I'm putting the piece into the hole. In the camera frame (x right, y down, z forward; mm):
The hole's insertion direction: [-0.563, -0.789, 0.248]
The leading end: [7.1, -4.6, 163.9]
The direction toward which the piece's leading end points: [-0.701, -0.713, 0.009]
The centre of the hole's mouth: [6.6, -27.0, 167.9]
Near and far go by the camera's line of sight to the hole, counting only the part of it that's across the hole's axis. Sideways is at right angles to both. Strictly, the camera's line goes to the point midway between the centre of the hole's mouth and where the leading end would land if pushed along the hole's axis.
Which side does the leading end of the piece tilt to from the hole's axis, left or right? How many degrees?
8° left
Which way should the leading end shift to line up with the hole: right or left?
Right
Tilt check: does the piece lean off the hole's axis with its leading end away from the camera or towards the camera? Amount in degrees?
15° towards
